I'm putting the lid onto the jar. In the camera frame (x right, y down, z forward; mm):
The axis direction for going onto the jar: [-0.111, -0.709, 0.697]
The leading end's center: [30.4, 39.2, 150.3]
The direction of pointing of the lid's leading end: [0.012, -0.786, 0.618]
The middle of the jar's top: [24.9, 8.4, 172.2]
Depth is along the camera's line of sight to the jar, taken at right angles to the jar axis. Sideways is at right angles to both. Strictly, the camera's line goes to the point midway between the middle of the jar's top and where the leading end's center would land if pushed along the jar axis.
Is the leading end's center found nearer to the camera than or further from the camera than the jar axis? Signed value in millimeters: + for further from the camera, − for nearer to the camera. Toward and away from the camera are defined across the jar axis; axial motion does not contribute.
6.1

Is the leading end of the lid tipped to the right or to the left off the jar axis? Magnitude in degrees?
Right, 8.5 degrees

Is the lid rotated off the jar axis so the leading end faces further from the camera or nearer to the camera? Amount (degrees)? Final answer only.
Nearer, 4.2 degrees
